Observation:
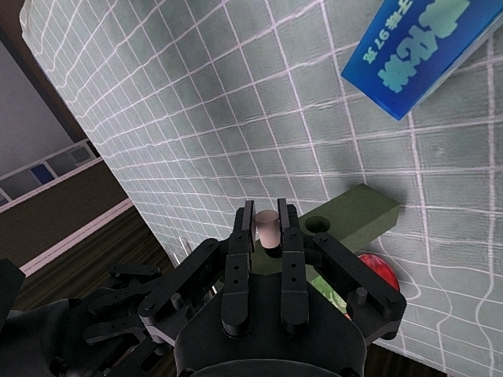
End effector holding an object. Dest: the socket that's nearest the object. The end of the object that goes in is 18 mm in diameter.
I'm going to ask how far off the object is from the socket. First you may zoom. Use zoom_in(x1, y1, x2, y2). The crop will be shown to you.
zoom_in(220, 190, 320, 290)
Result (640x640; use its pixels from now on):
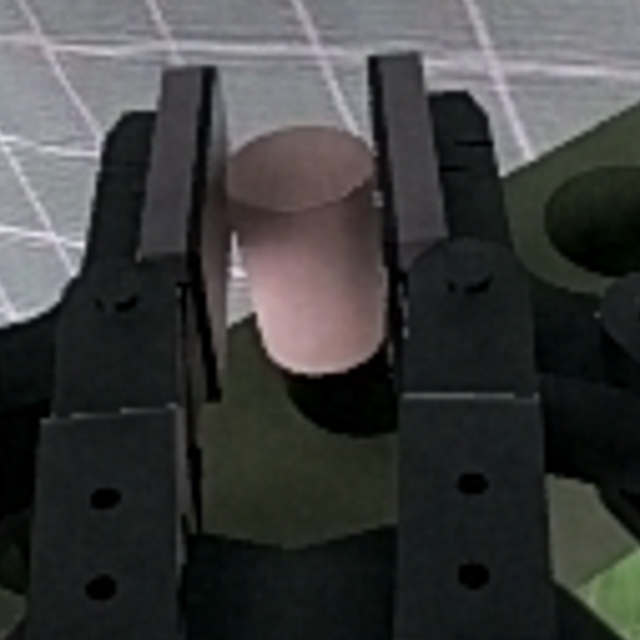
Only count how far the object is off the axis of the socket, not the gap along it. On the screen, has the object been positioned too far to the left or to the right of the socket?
It has been positioned too far to the left.
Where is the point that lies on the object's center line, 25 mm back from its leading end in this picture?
(298, 176)
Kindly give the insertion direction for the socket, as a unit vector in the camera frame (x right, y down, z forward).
[0.15, 0.80, 0.58]
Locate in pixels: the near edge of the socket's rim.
(378, 436)
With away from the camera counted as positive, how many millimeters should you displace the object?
-2.7 mm
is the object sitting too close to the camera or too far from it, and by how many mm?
too far from the camera, 2.7 mm
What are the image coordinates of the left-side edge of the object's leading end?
(264, 345)
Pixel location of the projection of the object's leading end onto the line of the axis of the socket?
(364, 346)
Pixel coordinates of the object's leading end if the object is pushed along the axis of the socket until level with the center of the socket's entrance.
(328, 357)
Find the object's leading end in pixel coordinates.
(324, 336)
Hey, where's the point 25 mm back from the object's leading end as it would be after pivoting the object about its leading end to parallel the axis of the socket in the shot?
(301, 197)
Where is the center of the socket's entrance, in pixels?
(367, 367)
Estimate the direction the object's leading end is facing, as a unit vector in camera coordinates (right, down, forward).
[0.16, 0.89, 0.44]
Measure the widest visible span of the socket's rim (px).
171 px
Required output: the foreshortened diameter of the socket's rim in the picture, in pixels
132 px
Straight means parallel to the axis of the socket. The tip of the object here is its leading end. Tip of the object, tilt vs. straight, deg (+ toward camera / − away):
10°
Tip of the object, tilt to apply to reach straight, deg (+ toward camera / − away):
-10°
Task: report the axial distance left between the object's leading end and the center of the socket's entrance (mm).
4.1 mm
